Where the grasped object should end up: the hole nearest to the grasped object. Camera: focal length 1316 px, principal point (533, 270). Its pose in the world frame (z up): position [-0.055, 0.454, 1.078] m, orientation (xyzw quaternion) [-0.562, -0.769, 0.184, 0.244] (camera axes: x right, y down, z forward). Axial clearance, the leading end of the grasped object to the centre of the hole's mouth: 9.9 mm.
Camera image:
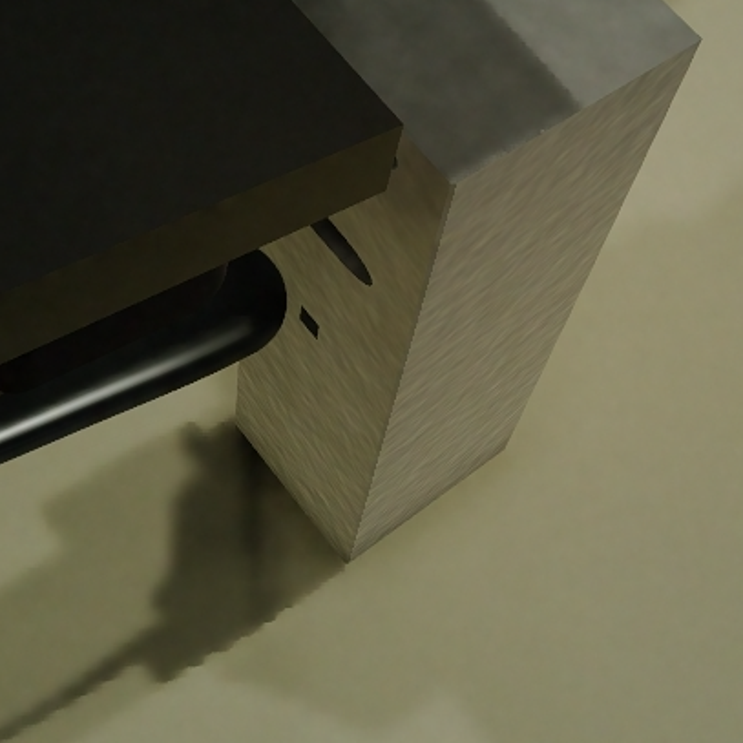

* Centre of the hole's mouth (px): (322, 226)
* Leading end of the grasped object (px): (274, 264)
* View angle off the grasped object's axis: 66 degrees
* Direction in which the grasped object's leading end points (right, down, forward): [0.72, -0.42, 0.55]
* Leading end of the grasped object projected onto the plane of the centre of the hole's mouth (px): (330, 231)
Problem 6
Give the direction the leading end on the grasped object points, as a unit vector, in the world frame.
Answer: [-0.82, 0.56, -0.09]
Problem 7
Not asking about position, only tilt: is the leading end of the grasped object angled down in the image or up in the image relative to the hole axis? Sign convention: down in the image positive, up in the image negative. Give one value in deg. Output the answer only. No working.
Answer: 3
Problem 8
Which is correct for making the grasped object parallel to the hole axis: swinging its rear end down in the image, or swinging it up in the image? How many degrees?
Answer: 3 degrees down
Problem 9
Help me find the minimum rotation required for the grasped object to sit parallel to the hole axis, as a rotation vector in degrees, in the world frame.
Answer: [3, 4, 1]
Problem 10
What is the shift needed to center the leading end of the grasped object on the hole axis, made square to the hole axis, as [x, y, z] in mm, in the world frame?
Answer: [-1.0, -1.5, -0.8]
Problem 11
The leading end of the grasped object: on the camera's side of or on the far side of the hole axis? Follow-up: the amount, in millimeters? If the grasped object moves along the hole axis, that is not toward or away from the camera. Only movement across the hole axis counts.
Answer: 1.6 mm to the camera's side
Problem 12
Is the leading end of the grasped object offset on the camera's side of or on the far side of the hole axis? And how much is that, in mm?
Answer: 1.6 mm to the camera's side
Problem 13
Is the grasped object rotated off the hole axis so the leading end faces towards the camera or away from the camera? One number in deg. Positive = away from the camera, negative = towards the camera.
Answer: 4
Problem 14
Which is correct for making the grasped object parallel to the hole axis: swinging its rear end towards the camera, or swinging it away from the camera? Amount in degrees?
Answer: 4 degrees away
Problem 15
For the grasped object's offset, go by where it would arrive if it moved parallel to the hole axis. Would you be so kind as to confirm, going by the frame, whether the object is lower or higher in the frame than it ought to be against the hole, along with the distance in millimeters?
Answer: Lower, 1.2 mm
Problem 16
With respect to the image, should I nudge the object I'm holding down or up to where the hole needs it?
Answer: up
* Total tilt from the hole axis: 5 degrees
